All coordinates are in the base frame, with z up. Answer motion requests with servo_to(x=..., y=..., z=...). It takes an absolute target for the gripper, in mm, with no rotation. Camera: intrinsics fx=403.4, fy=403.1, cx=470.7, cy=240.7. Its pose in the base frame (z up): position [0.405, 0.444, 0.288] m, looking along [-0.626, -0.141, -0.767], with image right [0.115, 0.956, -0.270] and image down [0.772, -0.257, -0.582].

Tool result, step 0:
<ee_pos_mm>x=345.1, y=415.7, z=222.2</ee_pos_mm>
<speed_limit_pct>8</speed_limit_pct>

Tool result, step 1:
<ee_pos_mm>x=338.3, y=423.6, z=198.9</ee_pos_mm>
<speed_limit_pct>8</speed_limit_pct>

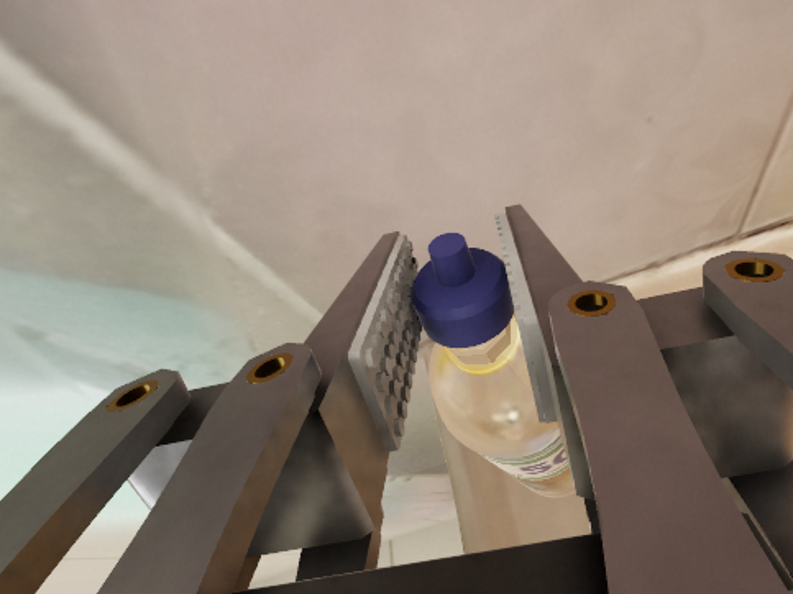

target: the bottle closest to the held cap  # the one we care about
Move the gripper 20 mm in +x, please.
servo_to(x=358.3, y=423.6, z=198.9)
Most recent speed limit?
8%
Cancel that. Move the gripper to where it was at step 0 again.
servo_to(x=345.1, y=415.7, z=222.2)
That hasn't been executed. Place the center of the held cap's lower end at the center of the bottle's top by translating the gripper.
servo_to(x=338.8, y=423.1, z=192.1)
